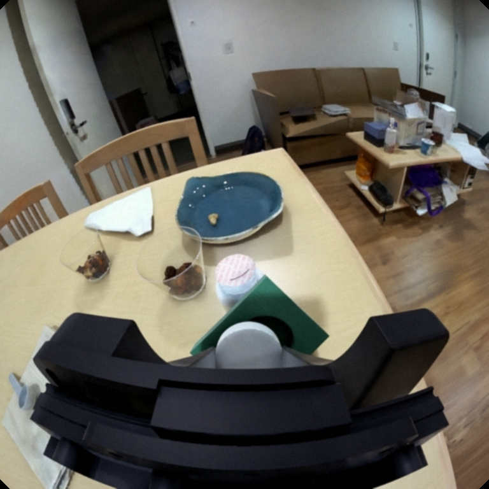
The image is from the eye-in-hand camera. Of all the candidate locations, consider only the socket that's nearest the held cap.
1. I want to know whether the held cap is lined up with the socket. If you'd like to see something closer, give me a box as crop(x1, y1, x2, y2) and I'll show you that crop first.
crop(180, 270, 360, 450)
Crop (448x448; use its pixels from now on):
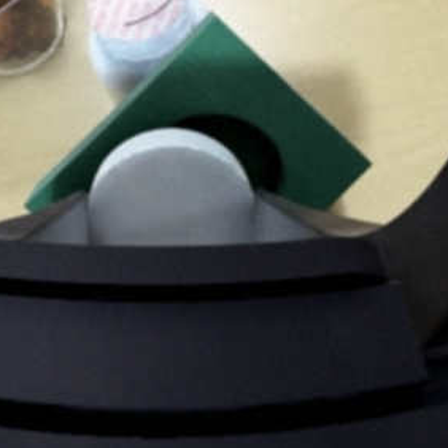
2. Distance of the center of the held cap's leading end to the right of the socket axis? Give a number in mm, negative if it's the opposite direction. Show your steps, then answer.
Leading end at (170, 203), socket at (209, 186)
Gap along the axis ≈ 11.3 mm
Pushed straight in, it lands at (171, 188)
Its miss has a component of 38.6 px left
Scale that way ≈ 3.39 px/mm
Offset = 38.6 / 3.39 = 11.4 mm
So: -11.4
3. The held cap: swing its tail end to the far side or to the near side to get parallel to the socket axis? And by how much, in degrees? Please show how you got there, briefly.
If it were straight, the held cap would be seen about 24° from end-on
It's seen about 21° from end-on
Its tail end leans 24 - 21 = 3° to the near side, so its leading end points to the far side
So: 3° to the far side
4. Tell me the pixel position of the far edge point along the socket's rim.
(213, 252)
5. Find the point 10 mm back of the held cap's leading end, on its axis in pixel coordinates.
(171, 216)
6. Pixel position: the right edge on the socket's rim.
(286, 179)
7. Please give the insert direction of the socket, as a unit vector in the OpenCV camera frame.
[0.02, 0.04, 1.00]
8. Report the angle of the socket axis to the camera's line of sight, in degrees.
23
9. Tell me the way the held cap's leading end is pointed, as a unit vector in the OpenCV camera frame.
[0.00, 0.09, 1.00]
